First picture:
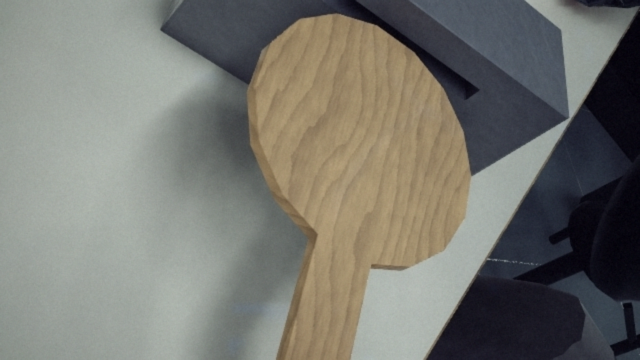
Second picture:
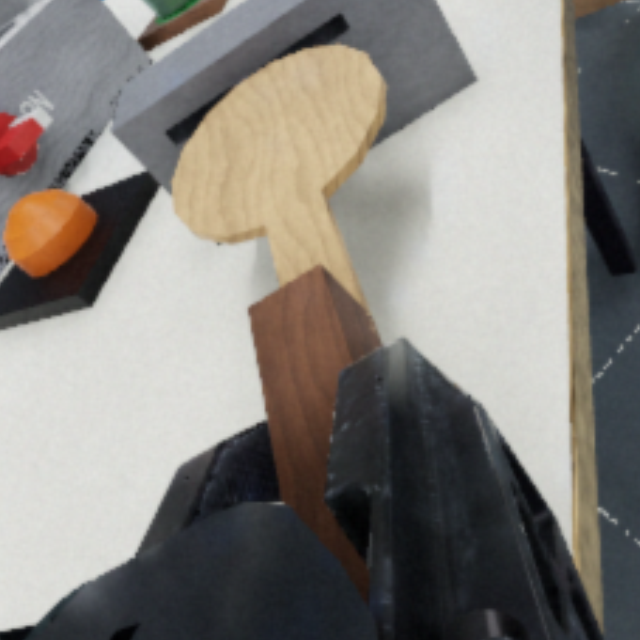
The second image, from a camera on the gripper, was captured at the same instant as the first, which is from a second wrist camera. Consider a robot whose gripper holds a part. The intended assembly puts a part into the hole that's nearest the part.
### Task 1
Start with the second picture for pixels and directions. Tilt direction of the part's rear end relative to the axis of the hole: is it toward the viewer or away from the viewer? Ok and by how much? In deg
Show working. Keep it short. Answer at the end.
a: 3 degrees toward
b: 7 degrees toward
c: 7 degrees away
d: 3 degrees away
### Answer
Leading end at [255, 79]
50 mm back along its center line: [283, 170]
If it were straight, that would be at [271, 150]
The difference has a component of 22.1 px away from the viewer
At about 3.42 px/mm, that's 22.1 / 3.42 = 6.5 mm
Its rear end leans asin(6.5 / 50) = 7° that way, so its leading end points toward the viewer
Answer: c

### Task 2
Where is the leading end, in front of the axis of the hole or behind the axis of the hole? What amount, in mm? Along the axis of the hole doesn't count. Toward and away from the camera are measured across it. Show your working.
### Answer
The second picture: leading end at [255, 79], hole at [255, 81]
The first picture: leading end at [391, 41], hole at [384, 32]
Let g be the gap along the axis, d the offset away from the second picture's camera, and s the offset to the right in the second picture
s ≈ 0.1 mm
In the second picture it looks -0.6 mm out along the axis: 0.37 g + 0.93 d = -0.6
In the first picture it looks 2.2 mm out along the axis: 0.65 g + 0.4 d + 0.65 s = 2.2
Solving: g = 4.9 mm, d = -2.6 mm
Answer: in front, 2.6 mm

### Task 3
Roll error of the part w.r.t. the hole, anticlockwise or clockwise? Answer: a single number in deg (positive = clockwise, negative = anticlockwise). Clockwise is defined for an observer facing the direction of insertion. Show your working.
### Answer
Across its leading end, its midline runs from [229, 97] to [282, 61]
Matched to the hole, that would run from [229, 96] to [282, 61]
So it's rolled about 1° anticlockwise
Answer: -1

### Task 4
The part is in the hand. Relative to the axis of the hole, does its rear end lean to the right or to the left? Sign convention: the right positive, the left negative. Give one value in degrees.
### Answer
2

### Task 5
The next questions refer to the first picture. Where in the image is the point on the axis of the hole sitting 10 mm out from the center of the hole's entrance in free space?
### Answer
[381, 56]

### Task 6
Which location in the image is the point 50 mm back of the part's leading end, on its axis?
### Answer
[355, 189]

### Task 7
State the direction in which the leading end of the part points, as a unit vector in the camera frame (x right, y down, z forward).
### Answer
[0.22, -0.82, 0.53]

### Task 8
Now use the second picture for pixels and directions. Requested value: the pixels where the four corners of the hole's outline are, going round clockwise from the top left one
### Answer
[163, 132], [340, 12], [350, 28], [176, 145]

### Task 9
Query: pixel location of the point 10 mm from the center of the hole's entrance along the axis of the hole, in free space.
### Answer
[258, 92]

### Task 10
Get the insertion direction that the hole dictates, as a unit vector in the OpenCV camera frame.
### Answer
[-0.17, -0.49, 0.86]

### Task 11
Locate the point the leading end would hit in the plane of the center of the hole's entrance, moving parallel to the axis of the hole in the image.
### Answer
[254, 74]

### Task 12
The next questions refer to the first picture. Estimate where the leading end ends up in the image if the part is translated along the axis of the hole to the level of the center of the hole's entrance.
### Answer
[392, 30]

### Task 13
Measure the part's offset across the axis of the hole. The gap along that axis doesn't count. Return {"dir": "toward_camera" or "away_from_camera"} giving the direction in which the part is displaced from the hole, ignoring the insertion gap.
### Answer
{"dir": "toward_camera"}

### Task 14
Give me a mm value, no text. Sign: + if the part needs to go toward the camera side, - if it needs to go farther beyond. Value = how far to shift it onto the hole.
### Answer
-1.2
